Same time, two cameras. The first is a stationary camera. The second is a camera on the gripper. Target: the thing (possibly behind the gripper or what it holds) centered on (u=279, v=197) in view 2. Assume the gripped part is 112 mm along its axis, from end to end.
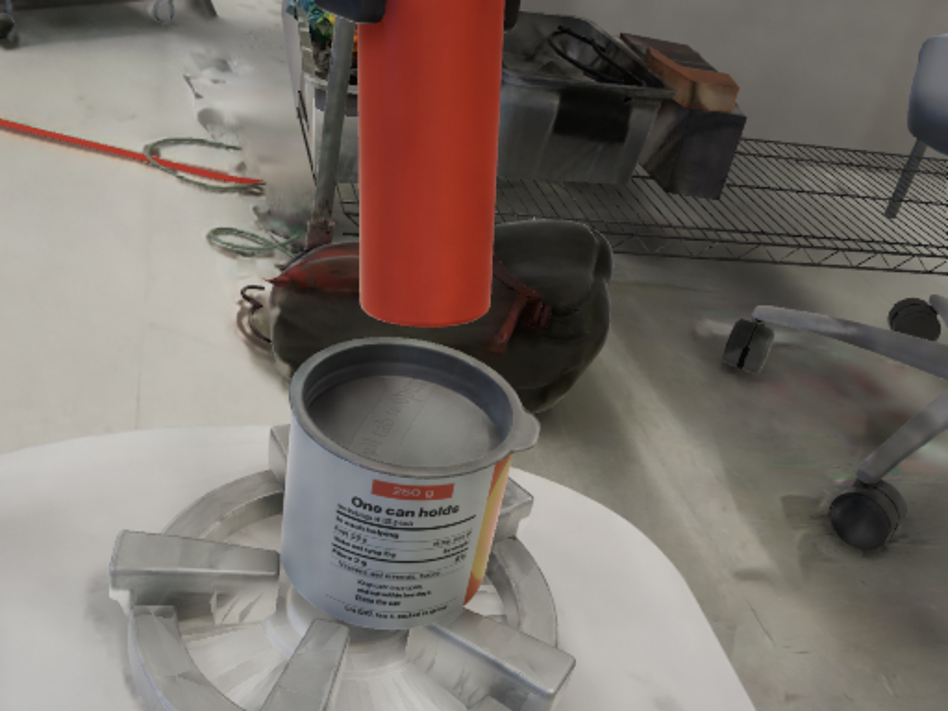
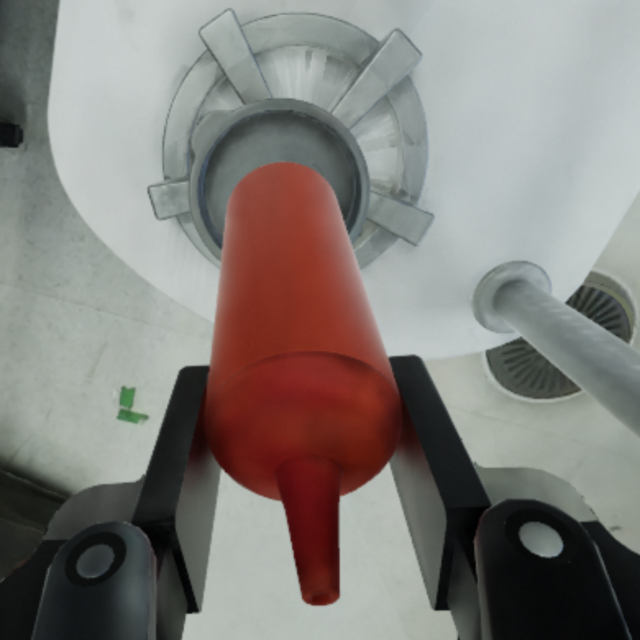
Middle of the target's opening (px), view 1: (409, 401)
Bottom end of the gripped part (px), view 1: (425, 308)
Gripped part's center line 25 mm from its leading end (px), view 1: (427, 214)
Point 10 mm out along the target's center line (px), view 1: (414, 371)
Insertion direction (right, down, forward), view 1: [-0.18, 0.84, 0.51]
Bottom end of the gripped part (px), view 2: (282, 215)
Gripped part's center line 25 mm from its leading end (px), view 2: (286, 256)
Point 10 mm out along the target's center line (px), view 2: (279, 203)
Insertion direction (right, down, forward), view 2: [0.01, -0.42, 0.91]
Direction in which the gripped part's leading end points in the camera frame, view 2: [-0.02, -0.62, 0.78]
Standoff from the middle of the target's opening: 30 mm
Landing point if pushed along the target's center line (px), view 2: (280, 197)
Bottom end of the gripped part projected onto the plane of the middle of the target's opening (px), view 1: (408, 401)

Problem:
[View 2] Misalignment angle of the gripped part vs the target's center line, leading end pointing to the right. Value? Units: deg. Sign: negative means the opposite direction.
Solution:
-1.5

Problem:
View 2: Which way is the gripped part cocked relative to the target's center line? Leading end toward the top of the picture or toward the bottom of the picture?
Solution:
Up

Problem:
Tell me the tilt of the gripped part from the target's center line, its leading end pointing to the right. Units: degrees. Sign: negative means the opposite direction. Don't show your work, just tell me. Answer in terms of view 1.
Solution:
8.8

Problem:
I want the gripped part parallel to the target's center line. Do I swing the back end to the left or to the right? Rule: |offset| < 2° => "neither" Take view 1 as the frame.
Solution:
Right
